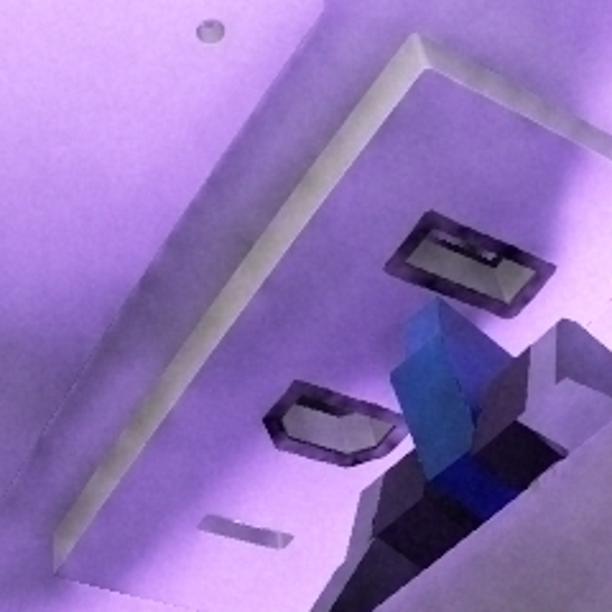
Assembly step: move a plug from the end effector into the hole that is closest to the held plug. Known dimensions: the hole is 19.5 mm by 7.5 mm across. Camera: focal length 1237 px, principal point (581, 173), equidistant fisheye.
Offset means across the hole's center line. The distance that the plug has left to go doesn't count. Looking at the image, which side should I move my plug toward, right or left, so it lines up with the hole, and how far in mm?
Right, 4.0 mm

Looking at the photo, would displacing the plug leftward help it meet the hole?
No

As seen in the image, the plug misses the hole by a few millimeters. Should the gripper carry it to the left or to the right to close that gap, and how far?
To the right, 4.0 mm

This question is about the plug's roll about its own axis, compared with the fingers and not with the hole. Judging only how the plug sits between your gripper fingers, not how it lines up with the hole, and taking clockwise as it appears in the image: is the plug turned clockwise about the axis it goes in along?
Yes

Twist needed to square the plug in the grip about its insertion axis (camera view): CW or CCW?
CCW

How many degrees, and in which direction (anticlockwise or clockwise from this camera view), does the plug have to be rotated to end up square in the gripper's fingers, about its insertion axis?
3°, anticlockwise

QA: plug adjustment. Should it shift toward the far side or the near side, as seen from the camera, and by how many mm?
Near side, 2.1 mm

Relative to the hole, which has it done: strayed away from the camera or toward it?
away

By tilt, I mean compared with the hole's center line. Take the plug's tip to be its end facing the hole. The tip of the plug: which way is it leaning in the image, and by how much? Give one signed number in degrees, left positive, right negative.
-7°

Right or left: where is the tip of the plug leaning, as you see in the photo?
right

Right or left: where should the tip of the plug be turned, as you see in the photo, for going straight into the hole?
left

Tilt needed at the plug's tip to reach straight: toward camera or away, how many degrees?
Toward, 11°

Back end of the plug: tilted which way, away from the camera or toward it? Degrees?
Toward the camera, 11°

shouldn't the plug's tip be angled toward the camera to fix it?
yes

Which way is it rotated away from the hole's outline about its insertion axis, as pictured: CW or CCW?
CW

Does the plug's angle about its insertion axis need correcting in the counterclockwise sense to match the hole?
Yes.

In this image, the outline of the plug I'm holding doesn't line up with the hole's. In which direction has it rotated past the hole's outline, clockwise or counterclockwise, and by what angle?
Clockwise, 11°.
